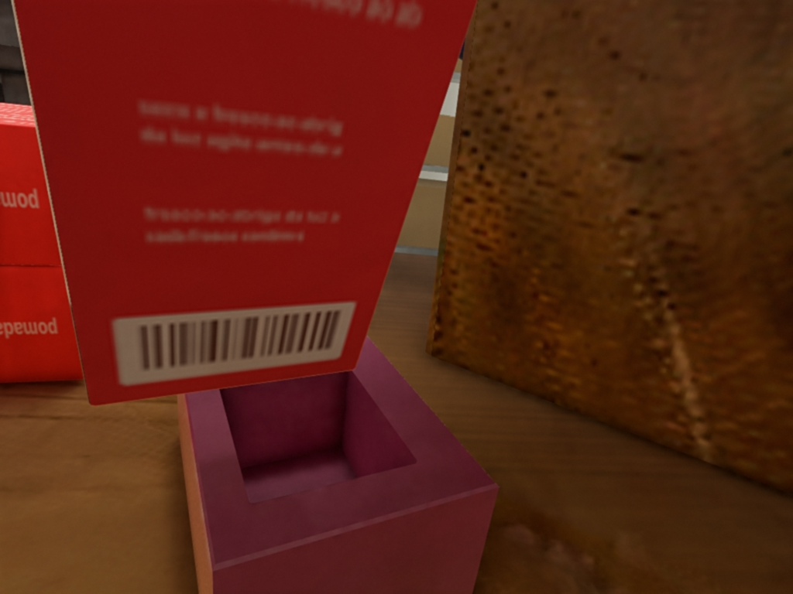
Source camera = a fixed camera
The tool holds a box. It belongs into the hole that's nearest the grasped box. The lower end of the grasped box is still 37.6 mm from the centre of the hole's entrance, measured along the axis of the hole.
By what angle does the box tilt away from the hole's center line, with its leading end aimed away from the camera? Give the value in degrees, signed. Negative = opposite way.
19

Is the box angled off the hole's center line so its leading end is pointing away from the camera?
Yes

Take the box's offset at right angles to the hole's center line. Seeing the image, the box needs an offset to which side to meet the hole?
The right

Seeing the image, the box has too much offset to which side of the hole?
The left

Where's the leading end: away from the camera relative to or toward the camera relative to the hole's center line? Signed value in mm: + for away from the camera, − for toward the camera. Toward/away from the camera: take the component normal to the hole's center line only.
-17

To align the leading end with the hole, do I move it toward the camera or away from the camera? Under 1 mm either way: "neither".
Away

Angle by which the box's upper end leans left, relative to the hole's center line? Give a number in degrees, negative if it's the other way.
-5

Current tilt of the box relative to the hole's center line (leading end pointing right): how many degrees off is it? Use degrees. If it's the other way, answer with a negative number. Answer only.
-5

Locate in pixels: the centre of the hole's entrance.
(310, 420)

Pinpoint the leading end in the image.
(216, 289)

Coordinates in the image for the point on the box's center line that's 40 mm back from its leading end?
(233, 3)

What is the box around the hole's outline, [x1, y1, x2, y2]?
[217, 366, 418, 504]

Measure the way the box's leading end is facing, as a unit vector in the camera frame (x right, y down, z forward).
[-0.27, 0.74, 0.61]

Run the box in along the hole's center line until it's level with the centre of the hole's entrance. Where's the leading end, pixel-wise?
(219, 479)
